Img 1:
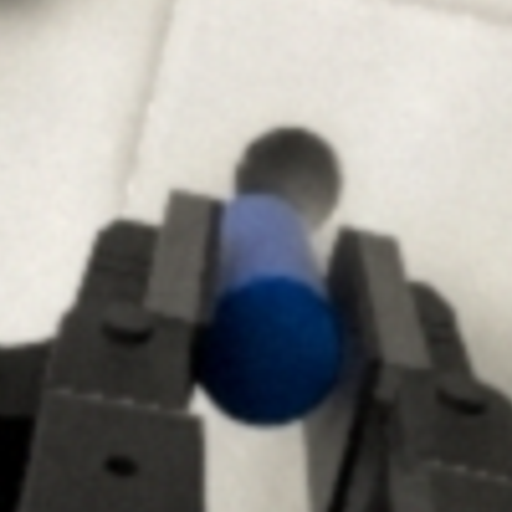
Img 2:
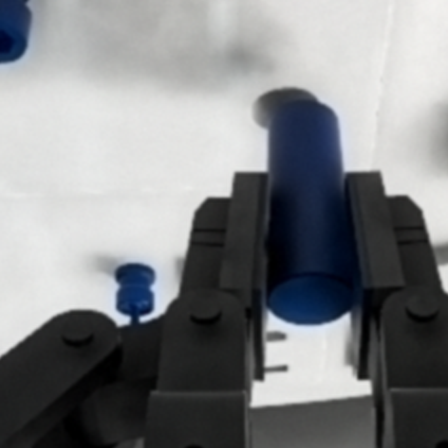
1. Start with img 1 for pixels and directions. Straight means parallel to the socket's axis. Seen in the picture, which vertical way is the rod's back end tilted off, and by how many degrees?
Down, 12°

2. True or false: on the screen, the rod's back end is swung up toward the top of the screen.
False

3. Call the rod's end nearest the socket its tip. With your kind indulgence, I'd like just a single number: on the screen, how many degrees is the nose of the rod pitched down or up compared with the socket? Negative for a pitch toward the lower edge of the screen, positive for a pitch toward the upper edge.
+12°

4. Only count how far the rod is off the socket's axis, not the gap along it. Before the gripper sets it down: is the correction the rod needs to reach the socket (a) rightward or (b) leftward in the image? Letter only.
a

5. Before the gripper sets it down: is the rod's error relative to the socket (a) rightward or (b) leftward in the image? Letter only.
b

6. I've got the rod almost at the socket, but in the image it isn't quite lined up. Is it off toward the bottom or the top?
bottom

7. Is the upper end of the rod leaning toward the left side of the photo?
No

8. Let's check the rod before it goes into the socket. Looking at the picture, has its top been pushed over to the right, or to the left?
Right

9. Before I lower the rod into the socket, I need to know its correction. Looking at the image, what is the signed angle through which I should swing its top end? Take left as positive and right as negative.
3°
